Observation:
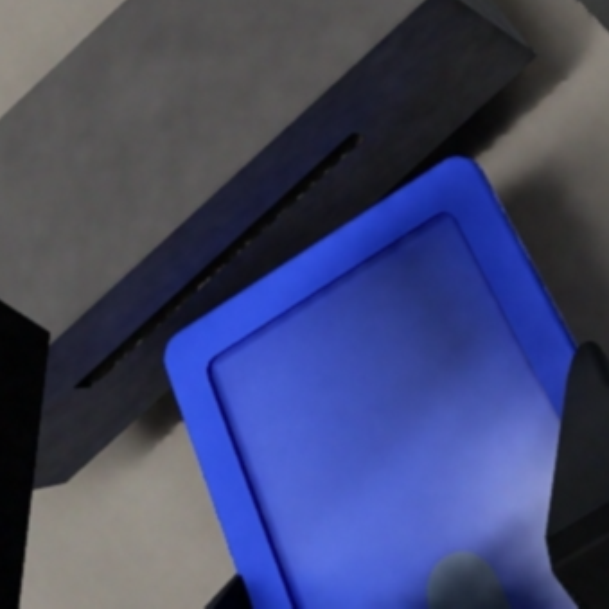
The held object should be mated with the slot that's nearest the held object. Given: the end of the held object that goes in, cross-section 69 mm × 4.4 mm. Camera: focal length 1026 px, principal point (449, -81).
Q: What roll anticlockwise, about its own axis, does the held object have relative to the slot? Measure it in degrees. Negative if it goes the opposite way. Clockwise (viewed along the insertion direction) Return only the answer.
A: -1
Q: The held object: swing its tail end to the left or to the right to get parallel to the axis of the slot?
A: right
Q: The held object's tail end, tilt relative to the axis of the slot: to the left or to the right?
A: left
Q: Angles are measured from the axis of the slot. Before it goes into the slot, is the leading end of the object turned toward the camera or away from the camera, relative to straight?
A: toward
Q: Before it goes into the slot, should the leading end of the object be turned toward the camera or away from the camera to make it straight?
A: away
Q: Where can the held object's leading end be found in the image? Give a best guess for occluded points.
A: (312, 247)
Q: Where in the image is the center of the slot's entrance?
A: (219, 262)
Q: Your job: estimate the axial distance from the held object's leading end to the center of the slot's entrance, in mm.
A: 7.4
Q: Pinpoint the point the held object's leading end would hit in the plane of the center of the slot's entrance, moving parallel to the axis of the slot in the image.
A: (292, 215)
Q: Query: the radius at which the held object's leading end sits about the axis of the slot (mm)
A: 15.2
